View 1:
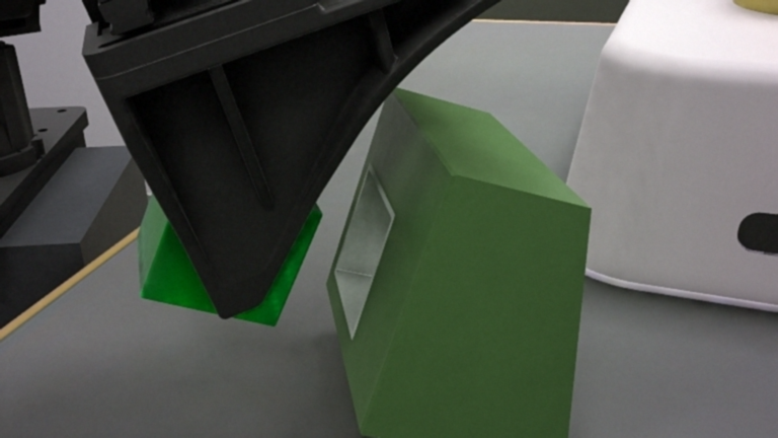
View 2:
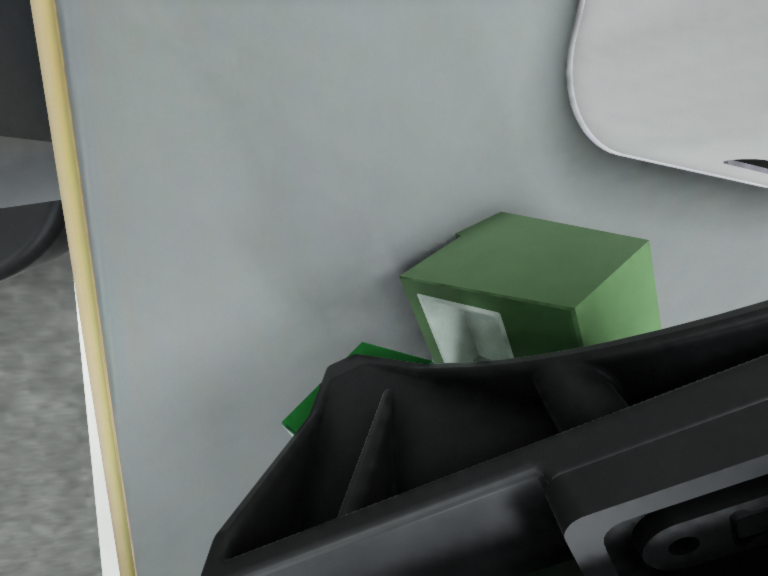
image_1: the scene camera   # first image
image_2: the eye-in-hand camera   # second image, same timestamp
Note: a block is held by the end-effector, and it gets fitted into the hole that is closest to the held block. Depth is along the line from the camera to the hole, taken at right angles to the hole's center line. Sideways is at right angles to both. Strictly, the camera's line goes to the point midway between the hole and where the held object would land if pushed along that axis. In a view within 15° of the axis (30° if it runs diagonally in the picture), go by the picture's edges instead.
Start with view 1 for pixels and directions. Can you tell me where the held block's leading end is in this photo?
[286, 242]
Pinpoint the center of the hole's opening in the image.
[361, 246]
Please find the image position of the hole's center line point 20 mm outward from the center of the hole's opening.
[299, 233]
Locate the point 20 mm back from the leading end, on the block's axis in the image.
[223, 225]
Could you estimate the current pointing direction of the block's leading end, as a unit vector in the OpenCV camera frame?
[0.87, 0.26, 0.43]
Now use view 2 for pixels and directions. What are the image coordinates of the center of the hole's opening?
[471, 352]
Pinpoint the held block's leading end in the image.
[419, 390]
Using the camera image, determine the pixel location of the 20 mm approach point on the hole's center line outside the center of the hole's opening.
[431, 385]
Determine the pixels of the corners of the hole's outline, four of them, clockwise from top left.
[421, 298], [496, 317], [527, 414], [452, 378]
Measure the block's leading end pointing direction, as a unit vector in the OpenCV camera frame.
[0.65, -0.61, 0.45]
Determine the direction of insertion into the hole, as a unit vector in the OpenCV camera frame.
[0.77, -0.50, 0.40]
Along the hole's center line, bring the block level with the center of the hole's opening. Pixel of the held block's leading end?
[465, 352]
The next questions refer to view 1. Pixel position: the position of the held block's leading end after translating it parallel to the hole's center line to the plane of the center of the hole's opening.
[358, 257]
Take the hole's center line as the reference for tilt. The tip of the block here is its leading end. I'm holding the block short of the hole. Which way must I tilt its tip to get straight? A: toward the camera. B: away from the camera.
A
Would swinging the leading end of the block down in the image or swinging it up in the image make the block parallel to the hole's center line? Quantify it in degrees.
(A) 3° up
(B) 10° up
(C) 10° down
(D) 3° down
A
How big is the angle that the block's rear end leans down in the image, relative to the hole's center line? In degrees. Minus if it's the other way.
-3
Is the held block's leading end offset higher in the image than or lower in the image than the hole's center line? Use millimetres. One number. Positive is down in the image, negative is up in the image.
+3
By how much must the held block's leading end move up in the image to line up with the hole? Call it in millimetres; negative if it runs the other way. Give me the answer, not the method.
+3
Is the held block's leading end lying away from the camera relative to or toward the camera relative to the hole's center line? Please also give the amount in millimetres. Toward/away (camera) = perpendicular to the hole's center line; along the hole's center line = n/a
1 mm away
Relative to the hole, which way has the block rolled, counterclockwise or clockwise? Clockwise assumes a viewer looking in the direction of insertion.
counterclockwise
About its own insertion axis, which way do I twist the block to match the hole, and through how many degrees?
Clockwise, through 2 degrees.
